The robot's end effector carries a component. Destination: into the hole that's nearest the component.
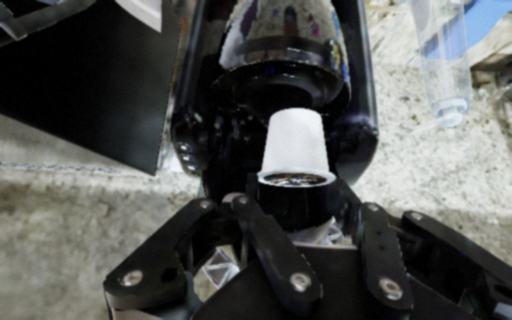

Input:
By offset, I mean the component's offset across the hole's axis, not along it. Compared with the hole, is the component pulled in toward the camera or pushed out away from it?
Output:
Pushed out
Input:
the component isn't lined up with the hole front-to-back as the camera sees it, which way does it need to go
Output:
forward, toward the camera
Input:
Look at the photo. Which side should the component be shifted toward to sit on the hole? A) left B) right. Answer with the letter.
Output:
A
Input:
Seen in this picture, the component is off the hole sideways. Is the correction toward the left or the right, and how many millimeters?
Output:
Toward the left, 12.3 mm
